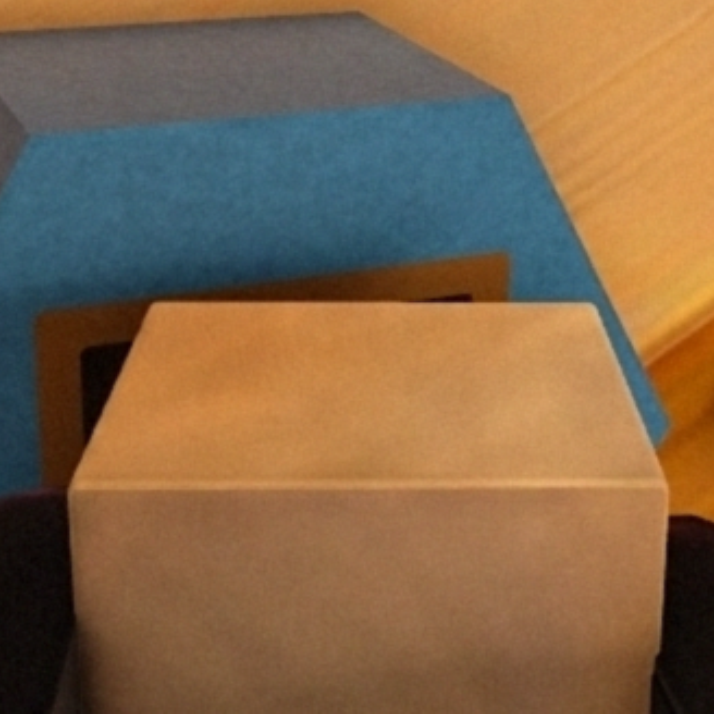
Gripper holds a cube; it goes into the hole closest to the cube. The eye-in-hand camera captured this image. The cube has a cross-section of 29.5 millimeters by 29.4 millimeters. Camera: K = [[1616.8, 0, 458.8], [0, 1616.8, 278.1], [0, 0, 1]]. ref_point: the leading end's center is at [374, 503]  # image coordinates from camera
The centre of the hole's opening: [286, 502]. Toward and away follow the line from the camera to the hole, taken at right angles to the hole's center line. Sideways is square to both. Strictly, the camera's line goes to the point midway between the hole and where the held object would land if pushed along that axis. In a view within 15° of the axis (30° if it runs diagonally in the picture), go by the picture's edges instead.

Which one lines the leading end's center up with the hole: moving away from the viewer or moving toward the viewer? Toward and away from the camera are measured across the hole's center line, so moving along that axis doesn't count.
away
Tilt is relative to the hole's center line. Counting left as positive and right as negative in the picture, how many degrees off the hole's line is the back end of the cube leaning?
17°
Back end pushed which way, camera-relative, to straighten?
Away from the camera.
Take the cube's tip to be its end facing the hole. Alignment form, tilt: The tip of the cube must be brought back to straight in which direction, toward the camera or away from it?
The tip must be brought back 18° toward the camera.
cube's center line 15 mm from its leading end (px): [372, 609]
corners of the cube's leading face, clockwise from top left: [149, 298], [596, 299], [579, 691], [166, 695]
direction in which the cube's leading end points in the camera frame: [-0.04, -0.29, 0.96]
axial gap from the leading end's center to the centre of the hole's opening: 16.8 mm
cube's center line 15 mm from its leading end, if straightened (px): [470, 618]
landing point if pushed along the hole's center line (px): [288, 402]
